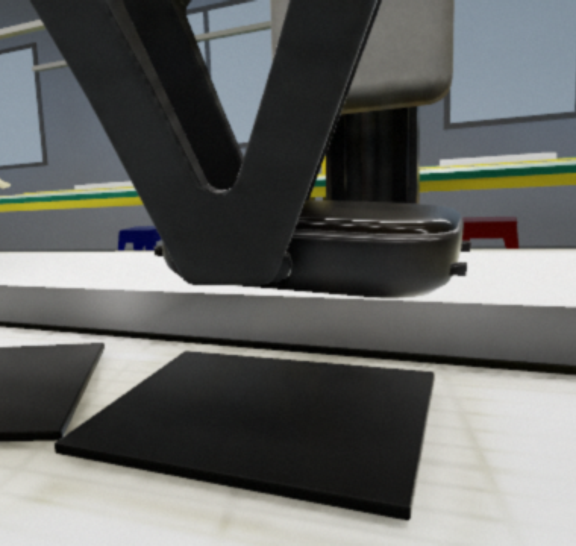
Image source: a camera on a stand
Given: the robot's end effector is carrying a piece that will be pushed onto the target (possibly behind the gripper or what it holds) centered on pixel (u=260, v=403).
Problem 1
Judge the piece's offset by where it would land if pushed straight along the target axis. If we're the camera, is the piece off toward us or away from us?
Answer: away from us
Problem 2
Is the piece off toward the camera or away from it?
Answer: away
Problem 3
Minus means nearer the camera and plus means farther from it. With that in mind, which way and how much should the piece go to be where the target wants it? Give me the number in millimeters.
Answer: -11 mm
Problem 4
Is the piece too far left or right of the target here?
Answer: right
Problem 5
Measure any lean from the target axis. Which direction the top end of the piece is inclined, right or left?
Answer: It is inclined to the right.
